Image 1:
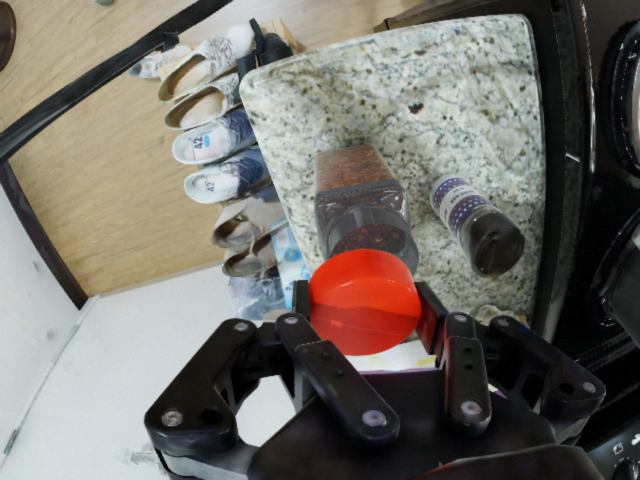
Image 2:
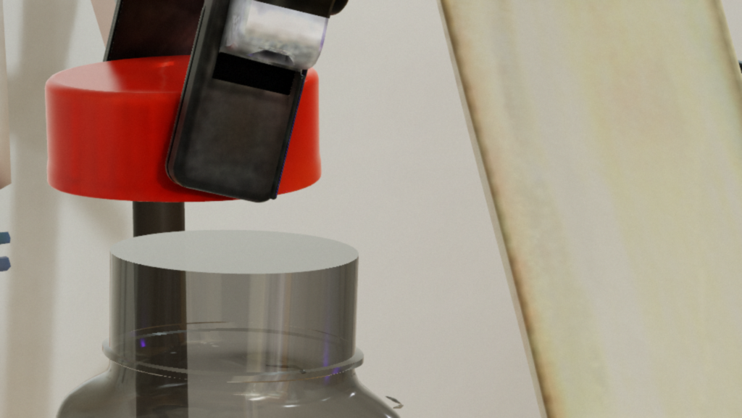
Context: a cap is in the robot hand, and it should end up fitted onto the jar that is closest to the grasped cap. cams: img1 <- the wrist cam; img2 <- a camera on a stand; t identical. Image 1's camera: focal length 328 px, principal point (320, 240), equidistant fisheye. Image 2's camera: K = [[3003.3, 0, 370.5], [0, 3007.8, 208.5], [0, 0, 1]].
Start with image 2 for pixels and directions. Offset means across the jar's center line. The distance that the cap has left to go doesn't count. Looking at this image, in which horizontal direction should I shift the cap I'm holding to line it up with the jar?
To the right.
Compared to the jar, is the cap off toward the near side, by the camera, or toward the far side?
Toward the far side, 5.8 mm.
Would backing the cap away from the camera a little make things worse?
Yes
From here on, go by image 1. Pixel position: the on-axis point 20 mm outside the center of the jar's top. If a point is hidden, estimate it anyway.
(380, 288)
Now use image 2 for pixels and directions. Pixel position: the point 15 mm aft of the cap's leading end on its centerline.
(182, 107)
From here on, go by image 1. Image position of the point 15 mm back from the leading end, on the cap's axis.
(363, 312)
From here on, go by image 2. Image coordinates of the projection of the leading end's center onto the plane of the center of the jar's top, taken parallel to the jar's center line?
(184, 244)
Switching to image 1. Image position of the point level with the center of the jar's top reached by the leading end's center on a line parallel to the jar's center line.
(357, 276)
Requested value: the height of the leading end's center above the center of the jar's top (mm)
13.1
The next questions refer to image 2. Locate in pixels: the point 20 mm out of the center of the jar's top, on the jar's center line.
(235, 151)
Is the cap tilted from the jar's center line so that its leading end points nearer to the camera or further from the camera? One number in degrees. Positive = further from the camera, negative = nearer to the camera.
1.8
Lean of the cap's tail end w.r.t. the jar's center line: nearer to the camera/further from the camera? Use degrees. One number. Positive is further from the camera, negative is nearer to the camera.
-1.8
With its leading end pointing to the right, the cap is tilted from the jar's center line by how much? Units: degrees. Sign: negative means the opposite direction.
3.0
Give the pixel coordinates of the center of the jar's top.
(234, 250)
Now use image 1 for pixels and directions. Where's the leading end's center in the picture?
(360, 292)
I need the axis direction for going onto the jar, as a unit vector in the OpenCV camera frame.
[-0.02, -0.51, 0.86]
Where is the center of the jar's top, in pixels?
(374, 265)
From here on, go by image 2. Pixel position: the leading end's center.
(185, 180)
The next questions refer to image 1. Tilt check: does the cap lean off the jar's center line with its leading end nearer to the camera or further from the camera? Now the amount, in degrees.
3.5° nearer
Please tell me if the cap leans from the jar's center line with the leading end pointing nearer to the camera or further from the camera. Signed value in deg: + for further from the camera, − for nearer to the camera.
-3.5
